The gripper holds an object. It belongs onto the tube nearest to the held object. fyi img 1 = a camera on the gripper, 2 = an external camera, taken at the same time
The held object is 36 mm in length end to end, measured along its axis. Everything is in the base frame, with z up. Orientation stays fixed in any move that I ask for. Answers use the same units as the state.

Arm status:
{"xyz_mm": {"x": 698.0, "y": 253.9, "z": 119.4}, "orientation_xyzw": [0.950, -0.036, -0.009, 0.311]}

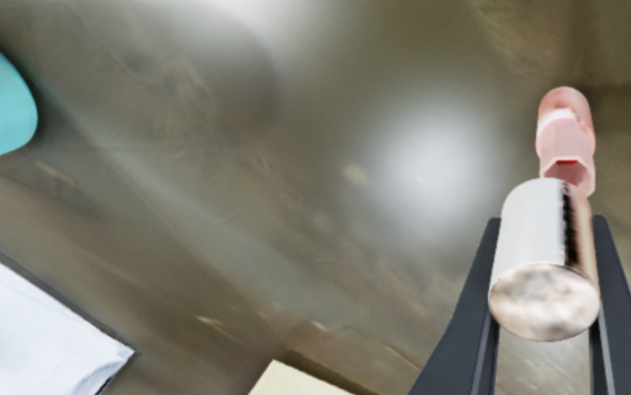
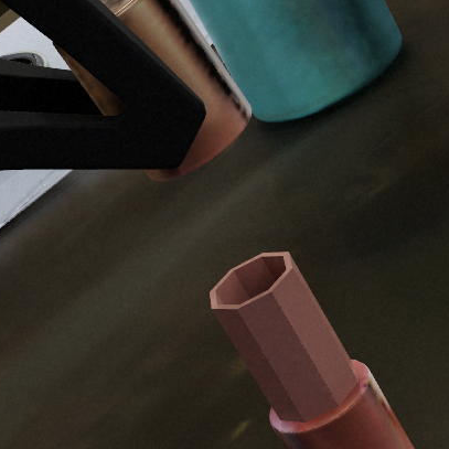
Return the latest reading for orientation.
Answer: [0.950, -0.036, -0.009, 0.311]

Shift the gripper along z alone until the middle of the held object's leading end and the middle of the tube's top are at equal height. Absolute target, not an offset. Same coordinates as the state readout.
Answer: {"x": 698.0, "y": 253.9, "z": 89.2}

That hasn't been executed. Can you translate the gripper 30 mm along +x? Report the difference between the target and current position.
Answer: {"x": 30.0, "y": 0.0, "z": 0.0}
